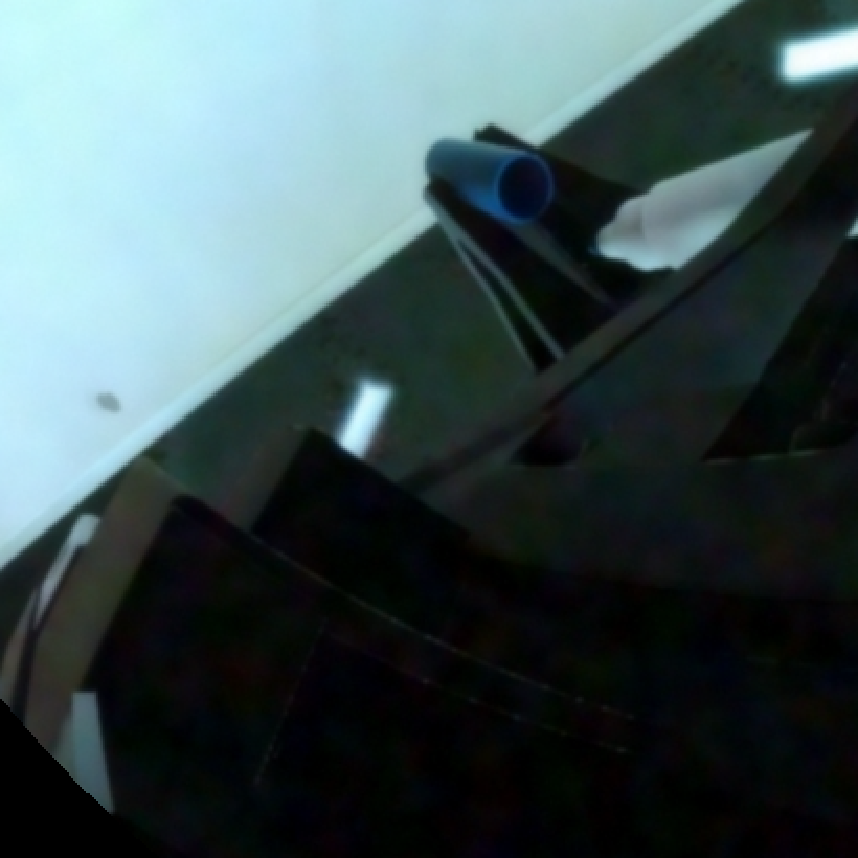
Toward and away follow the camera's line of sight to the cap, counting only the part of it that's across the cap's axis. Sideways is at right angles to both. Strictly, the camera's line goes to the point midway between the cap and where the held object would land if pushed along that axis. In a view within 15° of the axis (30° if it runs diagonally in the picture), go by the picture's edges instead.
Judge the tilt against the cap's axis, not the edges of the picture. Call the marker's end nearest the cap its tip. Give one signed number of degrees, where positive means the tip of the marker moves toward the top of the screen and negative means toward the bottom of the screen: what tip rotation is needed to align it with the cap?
17

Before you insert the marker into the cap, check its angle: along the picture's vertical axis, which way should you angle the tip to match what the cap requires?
Up

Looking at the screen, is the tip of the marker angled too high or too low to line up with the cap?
Too low

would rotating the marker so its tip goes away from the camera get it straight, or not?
no

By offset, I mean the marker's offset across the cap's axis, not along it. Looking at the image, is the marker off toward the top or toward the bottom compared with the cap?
It's off toward the bottom of the image.

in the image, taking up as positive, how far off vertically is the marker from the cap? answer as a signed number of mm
-7.5 mm
